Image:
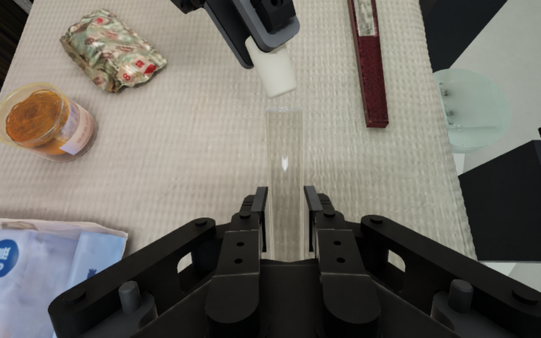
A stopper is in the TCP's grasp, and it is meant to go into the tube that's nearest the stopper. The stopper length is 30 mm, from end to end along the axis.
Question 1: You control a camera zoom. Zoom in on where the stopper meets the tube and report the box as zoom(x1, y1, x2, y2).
zoom(230, 40, 330, 140)
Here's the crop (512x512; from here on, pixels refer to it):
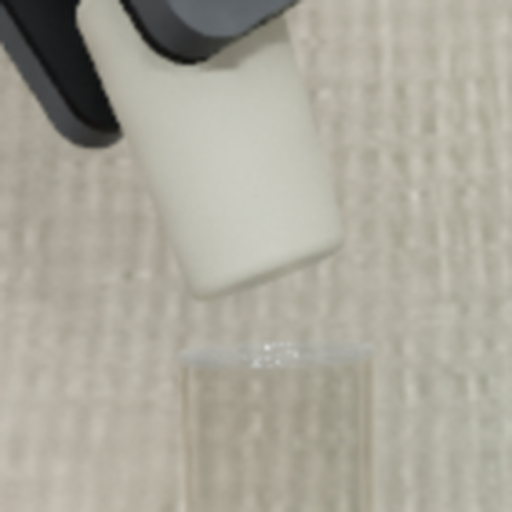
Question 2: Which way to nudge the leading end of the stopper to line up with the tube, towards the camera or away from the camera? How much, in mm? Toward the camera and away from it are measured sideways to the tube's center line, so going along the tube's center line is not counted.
Unclear from this view: somewhere between 4.0 mm towards and 19.0 mm away. I'd look again from closer, or from another side.
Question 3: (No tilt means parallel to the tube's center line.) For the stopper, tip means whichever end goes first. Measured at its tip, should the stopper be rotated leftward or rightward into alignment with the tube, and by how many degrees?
Leftward, 18°
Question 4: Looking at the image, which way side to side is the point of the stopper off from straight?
Right
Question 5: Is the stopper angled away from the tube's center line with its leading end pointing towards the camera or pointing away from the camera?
towards
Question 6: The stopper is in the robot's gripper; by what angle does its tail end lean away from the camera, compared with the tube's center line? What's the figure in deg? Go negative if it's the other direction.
+5
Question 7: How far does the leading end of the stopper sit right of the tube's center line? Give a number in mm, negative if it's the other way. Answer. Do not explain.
-0.3
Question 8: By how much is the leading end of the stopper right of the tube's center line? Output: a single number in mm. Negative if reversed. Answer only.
-0.3
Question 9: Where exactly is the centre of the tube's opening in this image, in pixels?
(275, 348)
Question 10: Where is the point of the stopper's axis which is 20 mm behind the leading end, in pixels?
(202, 77)
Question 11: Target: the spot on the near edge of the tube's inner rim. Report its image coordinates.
(275, 354)
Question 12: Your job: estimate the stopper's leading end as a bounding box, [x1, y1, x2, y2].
[194, 246, 349, 306]
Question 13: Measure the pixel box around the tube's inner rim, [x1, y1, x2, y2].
[188, 341, 361, 355]
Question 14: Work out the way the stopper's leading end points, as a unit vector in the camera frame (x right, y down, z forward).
[0.34, 0.92, 0.18]
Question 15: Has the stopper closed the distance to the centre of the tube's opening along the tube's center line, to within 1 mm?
no
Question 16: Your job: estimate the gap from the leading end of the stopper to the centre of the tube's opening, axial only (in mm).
7.0 mm
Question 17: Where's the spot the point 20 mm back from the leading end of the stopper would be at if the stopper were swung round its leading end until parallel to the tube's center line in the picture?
(265, 61)
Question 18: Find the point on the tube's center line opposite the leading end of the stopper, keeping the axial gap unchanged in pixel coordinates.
(273, 276)
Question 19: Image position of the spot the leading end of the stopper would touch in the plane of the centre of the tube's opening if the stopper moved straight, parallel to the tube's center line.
(272, 348)
